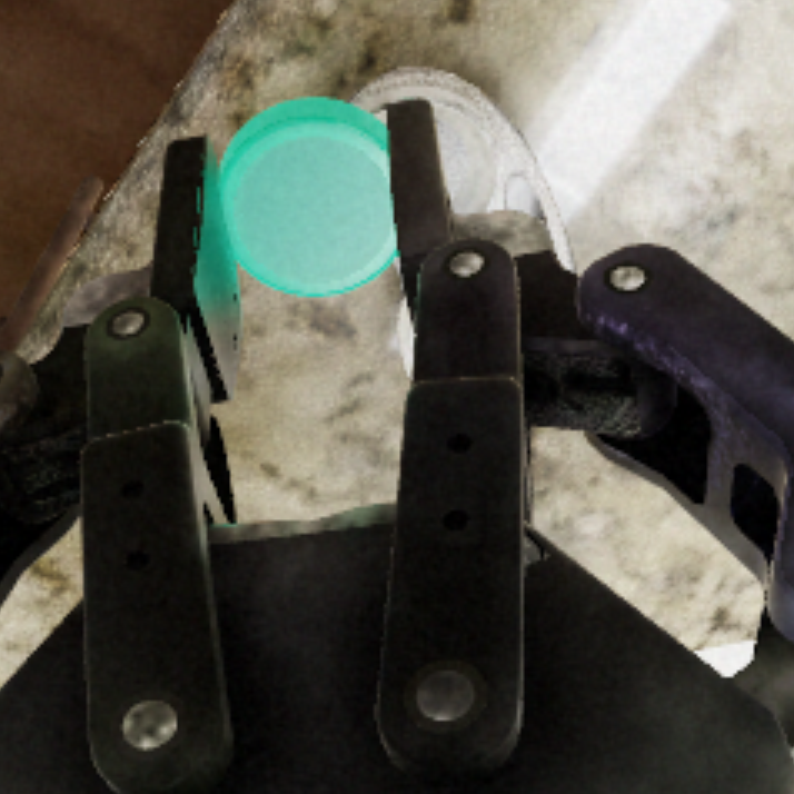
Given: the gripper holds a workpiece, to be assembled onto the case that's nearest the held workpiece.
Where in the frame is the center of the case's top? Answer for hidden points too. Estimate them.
(418, 176)
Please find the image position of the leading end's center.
(315, 190)
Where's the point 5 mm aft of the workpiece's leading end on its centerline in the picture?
(314, 202)
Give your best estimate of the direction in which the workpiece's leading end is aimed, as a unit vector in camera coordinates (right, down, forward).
[0.06, -0.33, 0.94]
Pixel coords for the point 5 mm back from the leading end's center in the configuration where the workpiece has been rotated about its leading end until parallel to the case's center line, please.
(314, 202)
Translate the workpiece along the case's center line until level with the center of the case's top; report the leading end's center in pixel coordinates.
(315, 179)
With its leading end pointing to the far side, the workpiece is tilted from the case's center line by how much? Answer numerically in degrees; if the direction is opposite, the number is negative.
-0.3
